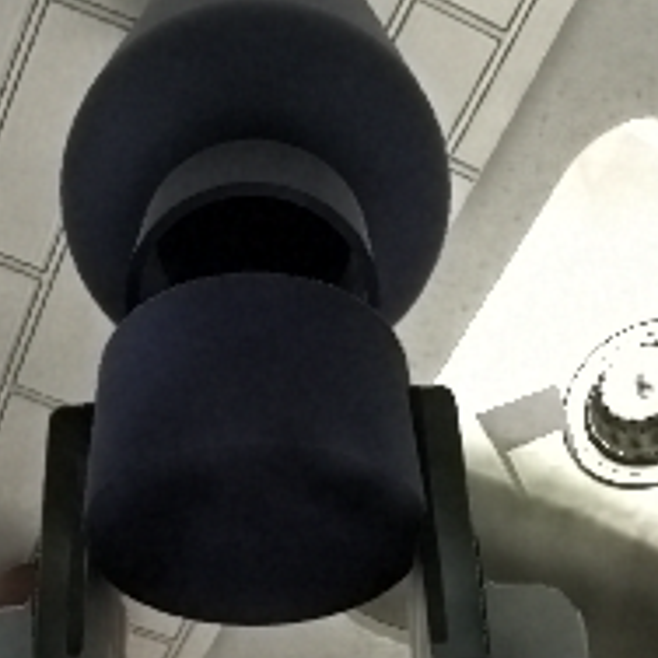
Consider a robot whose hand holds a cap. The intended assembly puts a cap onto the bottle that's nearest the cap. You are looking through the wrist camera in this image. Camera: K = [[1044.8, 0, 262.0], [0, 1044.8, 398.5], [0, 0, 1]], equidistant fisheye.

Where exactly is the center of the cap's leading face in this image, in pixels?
(253,380)

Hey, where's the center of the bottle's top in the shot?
(252,303)

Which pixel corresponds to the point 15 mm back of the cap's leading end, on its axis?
(254,469)

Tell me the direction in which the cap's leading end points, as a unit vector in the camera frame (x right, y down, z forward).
[-0.02, -0.77, 0.64]

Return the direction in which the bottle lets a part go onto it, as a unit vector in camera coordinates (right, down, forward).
[0.00, -0.50, 0.87]

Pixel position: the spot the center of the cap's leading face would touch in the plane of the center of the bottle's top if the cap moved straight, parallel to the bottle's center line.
(254,346)

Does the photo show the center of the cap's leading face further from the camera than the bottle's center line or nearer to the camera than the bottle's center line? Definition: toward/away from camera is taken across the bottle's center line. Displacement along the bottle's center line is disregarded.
Further

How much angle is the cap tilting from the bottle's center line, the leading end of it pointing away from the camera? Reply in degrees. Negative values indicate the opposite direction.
-20

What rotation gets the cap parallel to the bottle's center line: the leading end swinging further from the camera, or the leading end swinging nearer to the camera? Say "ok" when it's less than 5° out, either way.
Further

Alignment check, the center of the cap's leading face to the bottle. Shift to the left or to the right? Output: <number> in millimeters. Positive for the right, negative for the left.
-0.4

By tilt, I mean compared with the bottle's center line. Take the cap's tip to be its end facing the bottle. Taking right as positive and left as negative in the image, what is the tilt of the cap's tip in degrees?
-2°
